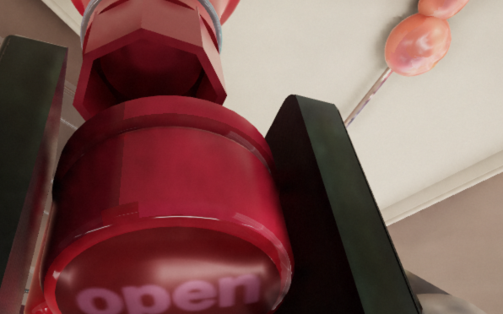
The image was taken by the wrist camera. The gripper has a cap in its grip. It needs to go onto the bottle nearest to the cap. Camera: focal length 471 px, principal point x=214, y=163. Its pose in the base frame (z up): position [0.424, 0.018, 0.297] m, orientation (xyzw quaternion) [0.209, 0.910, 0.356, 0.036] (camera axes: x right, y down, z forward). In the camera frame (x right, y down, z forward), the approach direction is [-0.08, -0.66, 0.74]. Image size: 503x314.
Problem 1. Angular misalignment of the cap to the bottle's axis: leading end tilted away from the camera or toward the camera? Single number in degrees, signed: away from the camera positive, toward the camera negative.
-1

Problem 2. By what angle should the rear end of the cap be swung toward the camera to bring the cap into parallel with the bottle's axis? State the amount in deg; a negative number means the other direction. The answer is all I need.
1
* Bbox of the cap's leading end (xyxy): [57, 95, 274, 249]

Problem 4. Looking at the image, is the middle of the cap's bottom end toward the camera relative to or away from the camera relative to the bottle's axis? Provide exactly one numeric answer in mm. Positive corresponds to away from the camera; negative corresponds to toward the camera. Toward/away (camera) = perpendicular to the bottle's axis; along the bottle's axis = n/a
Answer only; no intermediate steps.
2.7

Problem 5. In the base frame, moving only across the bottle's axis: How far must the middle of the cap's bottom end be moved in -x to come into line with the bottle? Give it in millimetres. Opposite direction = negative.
-1.1

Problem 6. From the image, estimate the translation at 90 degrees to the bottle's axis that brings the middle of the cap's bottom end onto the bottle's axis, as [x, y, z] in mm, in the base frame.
[1.1, -3.7, 0.0]
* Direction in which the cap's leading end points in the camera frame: [-0.09, -0.68, 0.73]

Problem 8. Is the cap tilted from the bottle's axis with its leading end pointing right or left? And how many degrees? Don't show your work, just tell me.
0 degrees

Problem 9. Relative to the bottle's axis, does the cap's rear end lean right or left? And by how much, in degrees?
0 degrees

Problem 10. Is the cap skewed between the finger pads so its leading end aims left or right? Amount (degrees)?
0 degrees
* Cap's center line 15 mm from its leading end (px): x=170, y=279
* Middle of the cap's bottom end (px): x=168, y=184

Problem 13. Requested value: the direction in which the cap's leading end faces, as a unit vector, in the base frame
[-0.01, -0.02, -1.00]
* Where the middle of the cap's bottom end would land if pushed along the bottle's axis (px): x=167, y=114
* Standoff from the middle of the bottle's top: 16.3 mm
